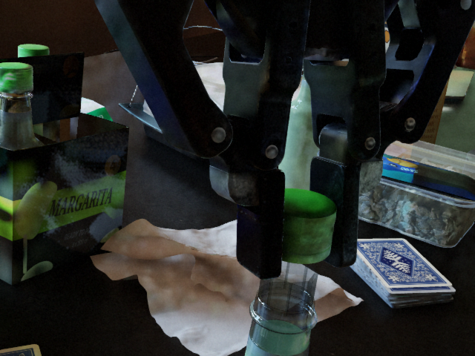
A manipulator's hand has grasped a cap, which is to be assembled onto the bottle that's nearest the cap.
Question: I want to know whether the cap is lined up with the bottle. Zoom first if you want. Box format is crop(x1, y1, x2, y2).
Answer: crop(200, 150, 360, 310)
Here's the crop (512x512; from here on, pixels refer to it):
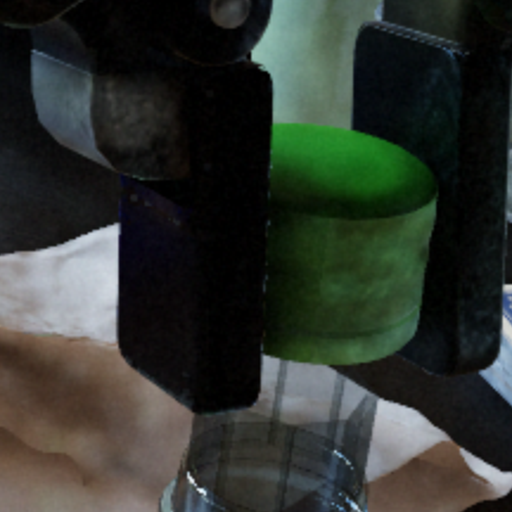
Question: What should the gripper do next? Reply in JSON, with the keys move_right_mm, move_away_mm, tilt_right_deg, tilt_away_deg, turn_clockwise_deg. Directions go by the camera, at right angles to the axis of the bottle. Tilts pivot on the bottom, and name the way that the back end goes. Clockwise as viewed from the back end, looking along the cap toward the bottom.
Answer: {"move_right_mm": -0.2, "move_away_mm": -0.1, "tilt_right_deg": 1, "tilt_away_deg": 1, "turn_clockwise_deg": 0}
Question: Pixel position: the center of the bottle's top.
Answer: (289, 384)
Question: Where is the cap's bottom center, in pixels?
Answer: (303, 309)
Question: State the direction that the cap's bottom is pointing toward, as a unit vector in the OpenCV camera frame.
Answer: [-0.10, 0.93, 0.36]
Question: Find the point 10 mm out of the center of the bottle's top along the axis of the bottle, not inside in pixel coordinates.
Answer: (301, 307)
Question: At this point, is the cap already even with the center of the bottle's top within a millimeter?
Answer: no
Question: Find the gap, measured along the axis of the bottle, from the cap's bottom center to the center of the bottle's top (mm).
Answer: 10
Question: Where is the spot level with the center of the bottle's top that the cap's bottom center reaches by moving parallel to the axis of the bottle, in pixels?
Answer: (290, 384)
